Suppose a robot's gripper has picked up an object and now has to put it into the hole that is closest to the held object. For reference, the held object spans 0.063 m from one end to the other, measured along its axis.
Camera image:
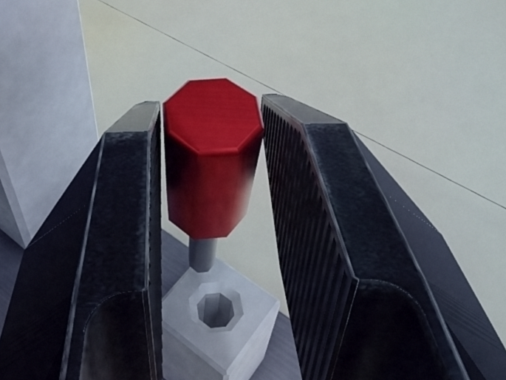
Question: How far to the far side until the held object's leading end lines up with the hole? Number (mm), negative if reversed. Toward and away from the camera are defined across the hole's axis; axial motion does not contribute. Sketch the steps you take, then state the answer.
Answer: Leading end at [200, 267], hole at [215, 306]
Gap along the axis ≈ 7.8 mm
Pushed straight in, it lands at [199, 283]
Its miss has a component of 20.8 px to the far side
Scale that way ≈ 3.69 px/mm
Offset = 20.8 / 3.69 = 5.6 mm
Answer: -5.6

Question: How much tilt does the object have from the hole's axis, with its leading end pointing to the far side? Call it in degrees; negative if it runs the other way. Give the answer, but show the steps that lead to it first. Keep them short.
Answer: If it were straight, the object would be seen about 29° from end-on
It's seen about 21° from end-on
Its tail end leans 29 - 21 = 8° to the near side, so its leading end points to the far side
Answer: +8
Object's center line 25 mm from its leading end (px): [204, 223]
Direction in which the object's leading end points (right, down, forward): [0.01, 0.58, 0.81]
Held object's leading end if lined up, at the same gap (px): [217, 291]
